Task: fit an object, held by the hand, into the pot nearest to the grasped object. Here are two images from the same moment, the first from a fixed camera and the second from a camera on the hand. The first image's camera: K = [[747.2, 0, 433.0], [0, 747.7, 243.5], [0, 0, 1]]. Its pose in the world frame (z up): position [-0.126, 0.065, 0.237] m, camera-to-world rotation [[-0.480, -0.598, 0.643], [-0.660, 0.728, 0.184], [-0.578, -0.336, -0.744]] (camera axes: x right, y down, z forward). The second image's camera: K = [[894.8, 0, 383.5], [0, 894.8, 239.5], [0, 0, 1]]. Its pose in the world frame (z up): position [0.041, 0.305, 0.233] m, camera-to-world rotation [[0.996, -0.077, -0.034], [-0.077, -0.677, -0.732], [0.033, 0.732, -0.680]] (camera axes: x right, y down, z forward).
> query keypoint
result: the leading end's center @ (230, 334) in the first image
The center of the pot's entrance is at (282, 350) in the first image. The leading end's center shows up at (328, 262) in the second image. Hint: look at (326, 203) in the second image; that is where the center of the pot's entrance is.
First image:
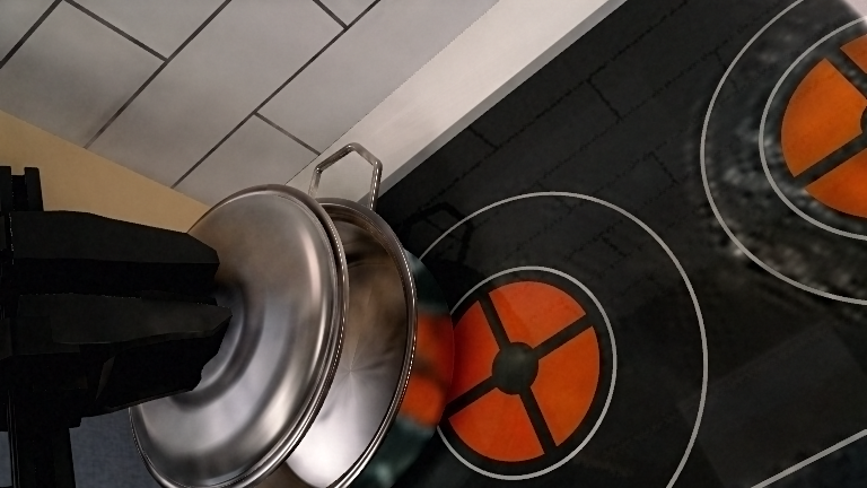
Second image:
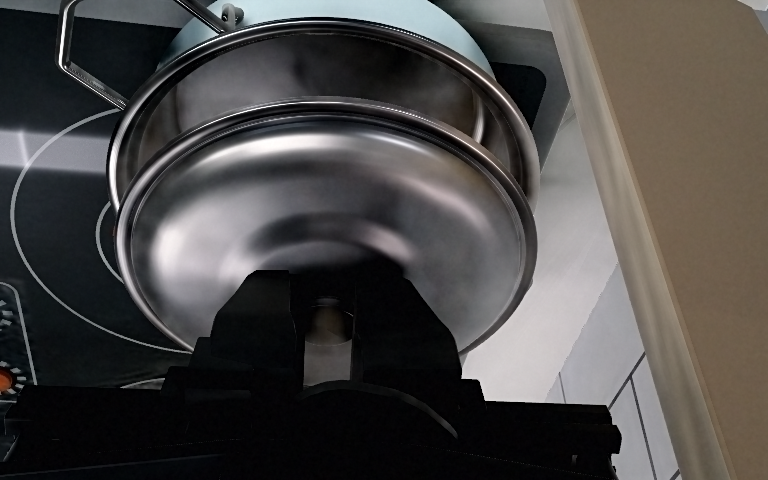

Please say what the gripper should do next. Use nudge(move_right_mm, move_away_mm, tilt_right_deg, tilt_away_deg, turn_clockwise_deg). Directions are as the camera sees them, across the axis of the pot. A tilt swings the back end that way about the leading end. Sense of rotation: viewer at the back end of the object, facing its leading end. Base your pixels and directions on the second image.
nudge(-0.7, 0.9, 1, 1, 0)
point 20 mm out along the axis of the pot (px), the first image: (230, 333)
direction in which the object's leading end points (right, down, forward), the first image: [0.59, 0.31, 0.75]
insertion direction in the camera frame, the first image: [0.58, 0.34, 0.74]
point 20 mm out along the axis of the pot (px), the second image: (325, 268)
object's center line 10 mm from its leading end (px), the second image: (327, 297)
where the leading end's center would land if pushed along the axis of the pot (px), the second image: (329, 200)
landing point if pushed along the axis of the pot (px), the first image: (279, 350)
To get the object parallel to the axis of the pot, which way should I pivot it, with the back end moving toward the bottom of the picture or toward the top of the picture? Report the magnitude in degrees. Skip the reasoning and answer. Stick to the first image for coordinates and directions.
1° up
